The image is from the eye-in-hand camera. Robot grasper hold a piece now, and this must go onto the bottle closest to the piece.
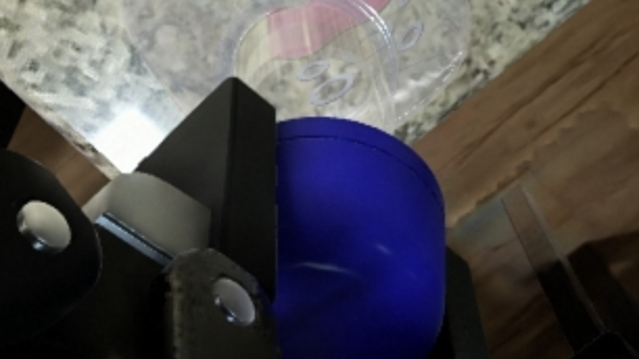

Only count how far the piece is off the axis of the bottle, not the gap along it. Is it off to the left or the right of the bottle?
left
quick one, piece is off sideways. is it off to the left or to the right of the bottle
to the left
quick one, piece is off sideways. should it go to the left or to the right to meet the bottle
to the right
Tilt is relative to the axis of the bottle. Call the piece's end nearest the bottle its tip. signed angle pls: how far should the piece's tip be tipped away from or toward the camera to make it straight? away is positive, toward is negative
+12°
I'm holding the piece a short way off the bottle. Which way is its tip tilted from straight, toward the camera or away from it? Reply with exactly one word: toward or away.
toward
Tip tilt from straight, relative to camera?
12° toward the camera.
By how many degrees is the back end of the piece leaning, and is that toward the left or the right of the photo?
10°, toward the left.
